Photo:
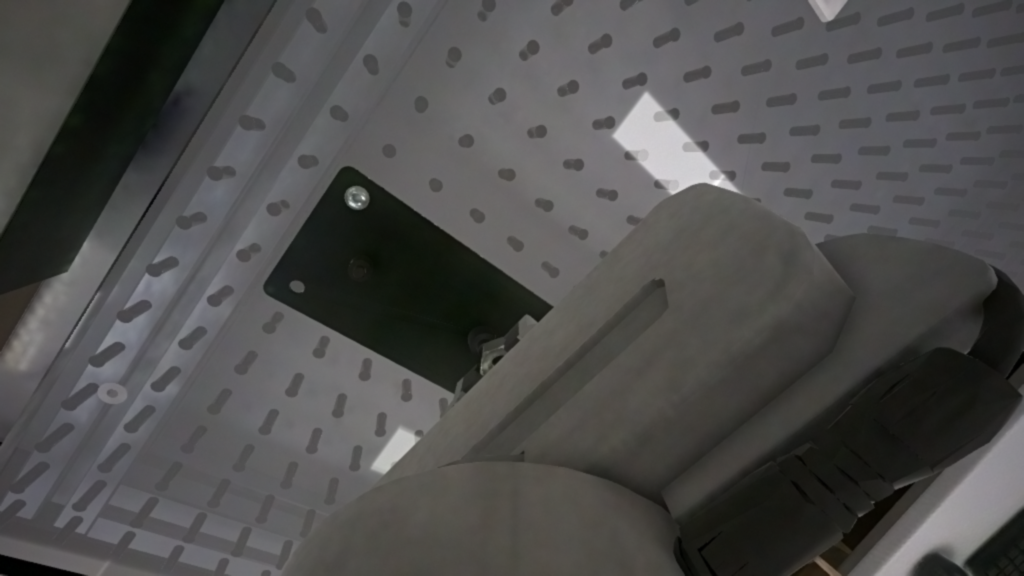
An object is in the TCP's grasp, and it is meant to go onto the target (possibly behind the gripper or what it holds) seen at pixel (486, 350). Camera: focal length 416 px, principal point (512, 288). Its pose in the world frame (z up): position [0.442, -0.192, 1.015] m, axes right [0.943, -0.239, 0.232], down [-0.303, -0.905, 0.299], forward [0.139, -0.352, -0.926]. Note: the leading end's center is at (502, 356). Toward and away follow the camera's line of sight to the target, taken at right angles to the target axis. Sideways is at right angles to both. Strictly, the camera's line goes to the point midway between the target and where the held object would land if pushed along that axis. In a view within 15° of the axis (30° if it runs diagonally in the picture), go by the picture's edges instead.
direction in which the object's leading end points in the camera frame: [-0.03, -0.31, 0.95]
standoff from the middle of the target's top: 9.8 mm
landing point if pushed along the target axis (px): (497, 347)

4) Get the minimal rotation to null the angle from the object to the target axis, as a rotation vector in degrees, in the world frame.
[3, 12, 0]

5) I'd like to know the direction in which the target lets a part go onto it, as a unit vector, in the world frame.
[0.00, 0.00, -1.00]

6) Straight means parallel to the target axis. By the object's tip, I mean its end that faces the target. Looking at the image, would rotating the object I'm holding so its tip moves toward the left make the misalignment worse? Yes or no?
No

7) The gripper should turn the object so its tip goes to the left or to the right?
So the tip goes to the left.

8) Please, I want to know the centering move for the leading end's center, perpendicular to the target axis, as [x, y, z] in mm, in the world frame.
[-5.9, 0.1, 0.0]

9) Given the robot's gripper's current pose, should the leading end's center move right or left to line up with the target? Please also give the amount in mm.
left, 5.9 mm

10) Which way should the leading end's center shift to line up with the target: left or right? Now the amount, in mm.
left, 5.9 mm
